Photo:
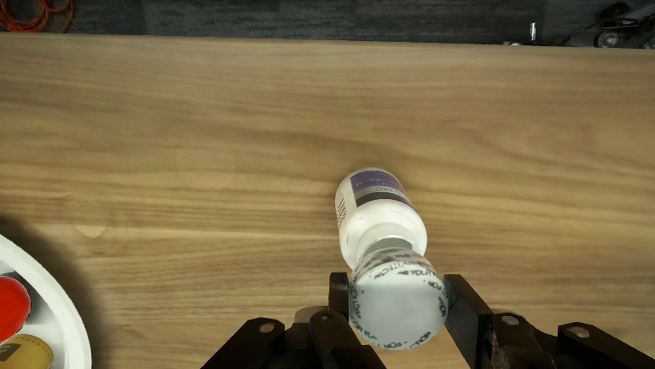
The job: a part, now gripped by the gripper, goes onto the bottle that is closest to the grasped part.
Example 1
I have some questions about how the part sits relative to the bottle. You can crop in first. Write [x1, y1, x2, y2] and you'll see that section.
[340, 190, 490, 340]
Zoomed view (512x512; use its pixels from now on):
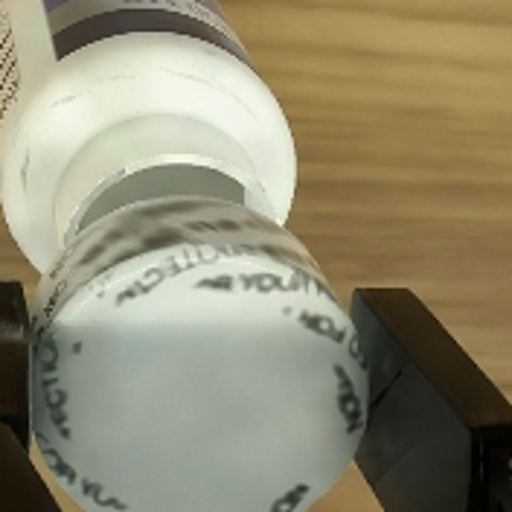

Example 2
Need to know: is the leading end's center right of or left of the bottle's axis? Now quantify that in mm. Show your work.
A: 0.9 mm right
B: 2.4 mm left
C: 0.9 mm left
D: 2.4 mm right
Leading end at [178, 331], bottle at [172, 253]
Gap along the axis ≈ 16.9 mm
Pushed straight on, it lands at [156, 259]
Its miss has a component of 17.0 px left
Scale that way ≈ 7.15 px/mm
Offset = 17.0 / 7.15 = 2.4 mm
Final answer: B

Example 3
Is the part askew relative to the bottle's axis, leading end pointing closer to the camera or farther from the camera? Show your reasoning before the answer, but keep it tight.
If it were straight, the part would be seen about 37° from end-on
It's seen about 30° from end-on
Its back end leans 37 - 30 = 7° closer to the camera, so its leading end points farther from the camera
Final answer: farther
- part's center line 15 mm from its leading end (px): [199, 395]
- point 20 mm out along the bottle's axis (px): [201, 338]
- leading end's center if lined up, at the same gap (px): [196, 324]
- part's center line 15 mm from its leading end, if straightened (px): [202, 406]
